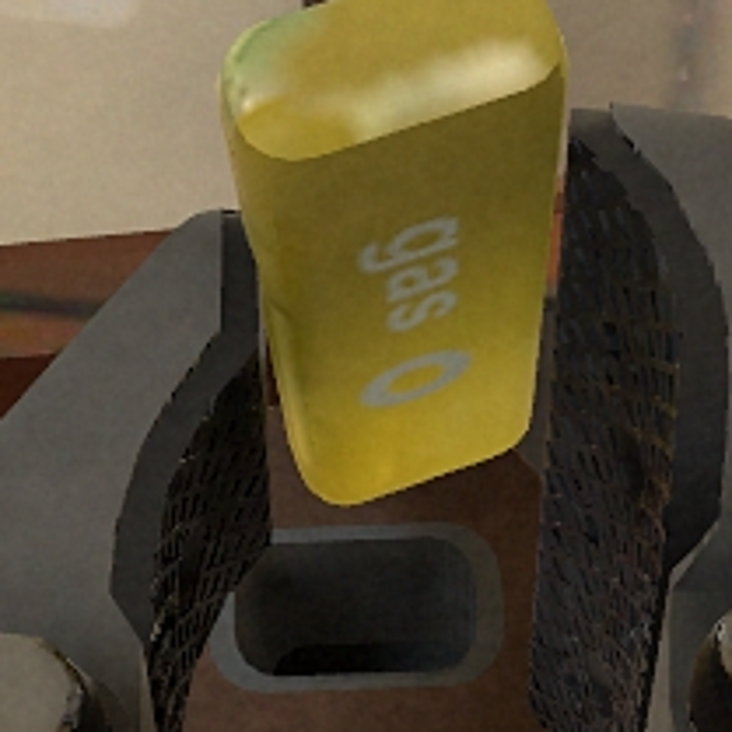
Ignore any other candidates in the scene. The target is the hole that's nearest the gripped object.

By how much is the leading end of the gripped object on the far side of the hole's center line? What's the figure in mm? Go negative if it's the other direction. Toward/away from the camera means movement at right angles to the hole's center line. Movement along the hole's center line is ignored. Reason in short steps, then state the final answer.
Leading end at (410, 431), hole at (355, 605)
Gap along the axis ≈ 13.6 mm
Pushed straight in, it lands at (413, 484)
Its miss has a component of 114.0 px away from the camera
Scale that way ≈ 10.26 px/mm
Offset = 114.0 / 10.26 = 11.1 mm
So: 11.1

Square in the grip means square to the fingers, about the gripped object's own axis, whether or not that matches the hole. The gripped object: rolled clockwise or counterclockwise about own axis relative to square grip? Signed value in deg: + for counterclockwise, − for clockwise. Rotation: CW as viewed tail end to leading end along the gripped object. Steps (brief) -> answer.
Across its leading end, its midline runs from (301, 469) to (516, 394)
Square in the fingers, that would run from (296, 430) to (524, 433)
So it's rolled about 21° counterclockwise
So: 21

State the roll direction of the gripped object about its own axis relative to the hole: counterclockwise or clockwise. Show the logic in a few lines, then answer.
Across its leading end, its midline runs from (301, 469) to (516, 394)
Matched to the hole, that would run from (295, 436) to (524, 427)
So it's rolled about 18° counterclockwise
So: Counterclockwise
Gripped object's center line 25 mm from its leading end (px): (404, 311)
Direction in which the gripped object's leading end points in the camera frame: [0.04, 0.50, 0.87]
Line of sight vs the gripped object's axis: 22°
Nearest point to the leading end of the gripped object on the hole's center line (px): (347, 560)
